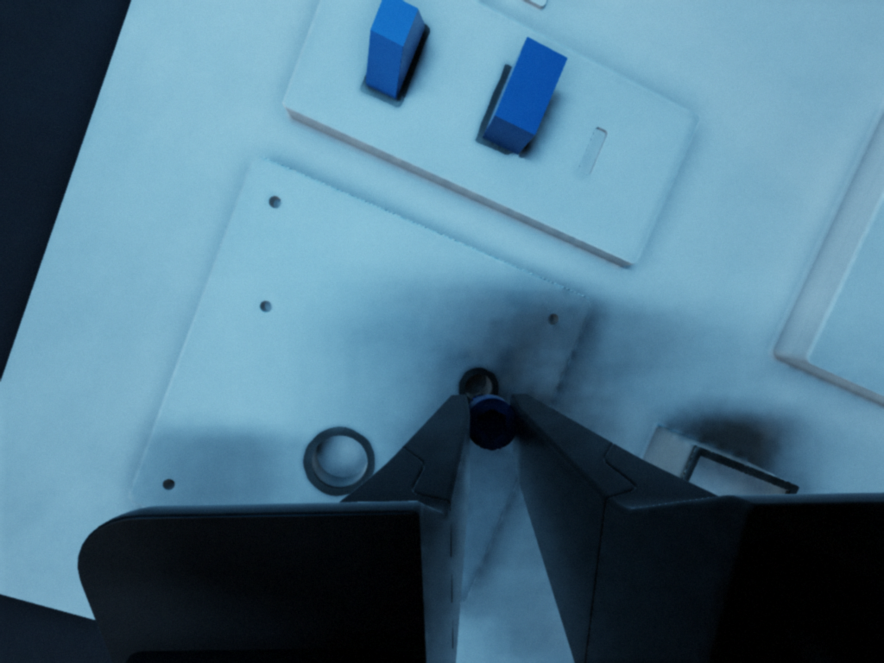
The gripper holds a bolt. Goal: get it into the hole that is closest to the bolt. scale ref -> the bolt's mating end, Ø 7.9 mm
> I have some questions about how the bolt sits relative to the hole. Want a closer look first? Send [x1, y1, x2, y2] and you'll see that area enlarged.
[410, 310, 550, 450]
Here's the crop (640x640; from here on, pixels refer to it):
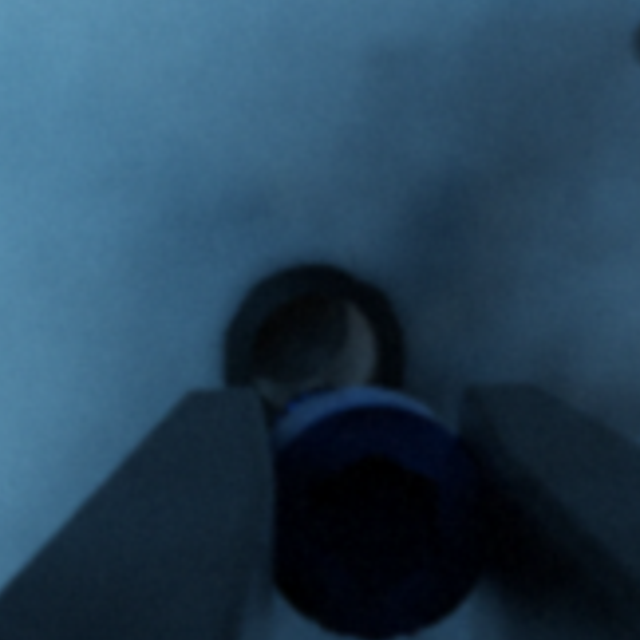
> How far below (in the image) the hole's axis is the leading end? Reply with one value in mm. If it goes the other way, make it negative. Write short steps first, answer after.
Leading end at [329, 444], hole at [314, 356]
Gap along the axis ≈ 5.3 mm
Pushed straight in, it lands at [314, 422]
Its miss has a component of 65.9 px down in the image
Scale that way ≈ 14.17 px/mm
Offset = 65.9 / 14.17 = 4.7 mm
Answer: 4.7
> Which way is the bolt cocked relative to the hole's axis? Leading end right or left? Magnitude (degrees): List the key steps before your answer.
Leading end at [329, 444]
20 mm back along its center line: [360, 497]
If it were straight, that would be at [397, 546]
The difference has a component of 37.0 px left
At about 17.6 px/mm, that's 37.0 / 17.6 = 2.1 mm
Its rear end leans asin(2.1 / 20) = 6° that way, so its leading end points right
Answer: right, 6°
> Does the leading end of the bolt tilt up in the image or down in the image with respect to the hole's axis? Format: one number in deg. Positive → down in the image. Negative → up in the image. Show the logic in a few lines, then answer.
Leading end at [329, 444]
20 mm back along its center line: [360, 497]
If it were straight, that would be at [397, 546]
The difference has a component of 48.6 px up in the image
At about 17.37 px/mm, that's 48.6 / 17.37 = 2.8 mm
Its rear end leans asin(2.8 / 20) = 8° that way, so its leading end points down in the image
Answer: 8
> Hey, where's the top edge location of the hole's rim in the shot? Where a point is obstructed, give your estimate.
[315, 293]
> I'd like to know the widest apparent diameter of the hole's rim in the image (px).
128 px
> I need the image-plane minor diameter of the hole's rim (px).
122 px
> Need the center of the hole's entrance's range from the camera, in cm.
13.2 cm
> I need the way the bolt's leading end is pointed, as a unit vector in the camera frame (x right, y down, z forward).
[0.01, 0.04, 1.00]
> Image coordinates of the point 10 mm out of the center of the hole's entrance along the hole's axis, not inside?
[343, 394]
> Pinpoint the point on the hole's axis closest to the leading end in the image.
[329, 376]
